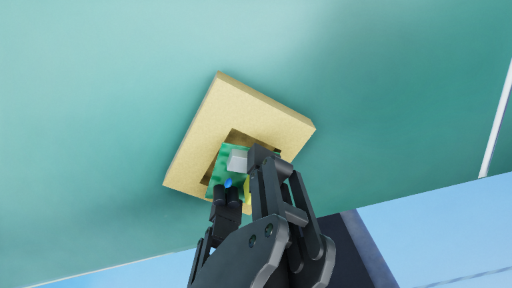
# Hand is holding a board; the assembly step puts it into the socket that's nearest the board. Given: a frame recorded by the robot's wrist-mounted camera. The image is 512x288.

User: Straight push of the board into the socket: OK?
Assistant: Not yet. Swing the board's back end 7° towards the camera, pivoting on its leading end. Twist it 12° clockwise, as seen from its back end. Then push it straight in.
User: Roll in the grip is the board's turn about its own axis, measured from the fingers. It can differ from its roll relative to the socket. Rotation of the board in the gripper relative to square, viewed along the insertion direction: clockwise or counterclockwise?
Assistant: Counterclockwise
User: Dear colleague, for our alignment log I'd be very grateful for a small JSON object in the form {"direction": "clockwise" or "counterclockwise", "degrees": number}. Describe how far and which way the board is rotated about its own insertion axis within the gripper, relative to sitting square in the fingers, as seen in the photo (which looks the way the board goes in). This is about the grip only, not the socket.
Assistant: {"direction": "counterclockwise", "degrees": 13}
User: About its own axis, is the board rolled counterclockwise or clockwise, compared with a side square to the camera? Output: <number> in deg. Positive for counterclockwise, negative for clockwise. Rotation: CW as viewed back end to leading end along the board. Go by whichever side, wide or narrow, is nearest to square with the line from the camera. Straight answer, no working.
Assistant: -21
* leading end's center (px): (240, 175)
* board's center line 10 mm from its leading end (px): (241, 187)
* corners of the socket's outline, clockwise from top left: (232, 127), (281, 150), (245, 200), (199, 183)
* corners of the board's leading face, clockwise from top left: (222, 141), (280, 152), (255, 202), (204, 196)
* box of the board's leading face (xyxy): [204, 141, 280, 202]
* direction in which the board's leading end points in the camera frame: [-0.12, -0.62, 0.78]
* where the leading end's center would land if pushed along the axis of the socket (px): (239, 166)
